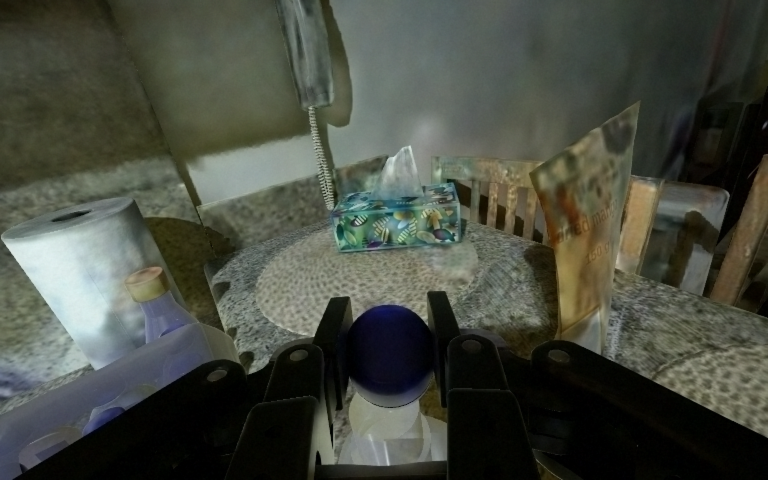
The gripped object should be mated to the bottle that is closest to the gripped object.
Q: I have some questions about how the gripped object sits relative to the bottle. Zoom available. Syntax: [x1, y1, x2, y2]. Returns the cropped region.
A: [310, 250, 530, 470]
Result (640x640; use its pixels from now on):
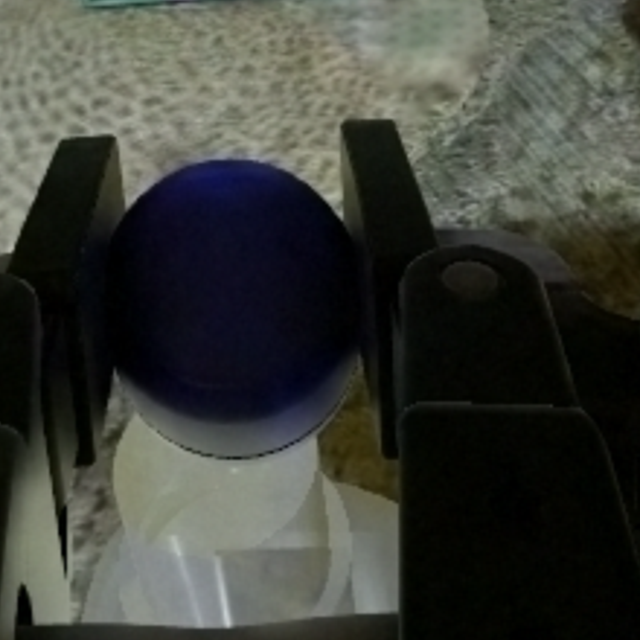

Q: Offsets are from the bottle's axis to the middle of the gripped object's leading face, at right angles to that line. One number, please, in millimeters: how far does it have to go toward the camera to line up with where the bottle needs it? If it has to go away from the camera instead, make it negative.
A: +6 mm

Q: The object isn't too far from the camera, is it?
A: Yes, it is.

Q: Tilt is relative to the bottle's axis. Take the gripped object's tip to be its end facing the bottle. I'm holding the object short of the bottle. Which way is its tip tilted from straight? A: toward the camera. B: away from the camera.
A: B

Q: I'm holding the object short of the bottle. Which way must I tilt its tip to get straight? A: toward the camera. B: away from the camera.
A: A

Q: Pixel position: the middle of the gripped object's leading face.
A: (237, 332)

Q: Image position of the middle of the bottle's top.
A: (214, 454)

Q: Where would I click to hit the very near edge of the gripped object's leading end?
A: (265, 464)

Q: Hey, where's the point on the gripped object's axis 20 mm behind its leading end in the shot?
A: (225, 269)

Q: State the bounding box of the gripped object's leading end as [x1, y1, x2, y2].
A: [117, 218, 360, 467]

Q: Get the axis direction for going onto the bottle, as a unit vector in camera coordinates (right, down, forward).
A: [0.14, 0.89, 0.43]

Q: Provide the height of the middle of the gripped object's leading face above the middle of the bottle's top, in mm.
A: 13 mm

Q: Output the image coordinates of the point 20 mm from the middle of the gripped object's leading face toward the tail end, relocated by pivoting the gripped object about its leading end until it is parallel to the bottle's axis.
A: (215, 208)

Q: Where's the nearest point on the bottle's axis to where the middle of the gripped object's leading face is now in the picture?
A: (199, 381)

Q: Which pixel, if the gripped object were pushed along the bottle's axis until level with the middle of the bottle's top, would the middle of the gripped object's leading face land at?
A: (250, 404)
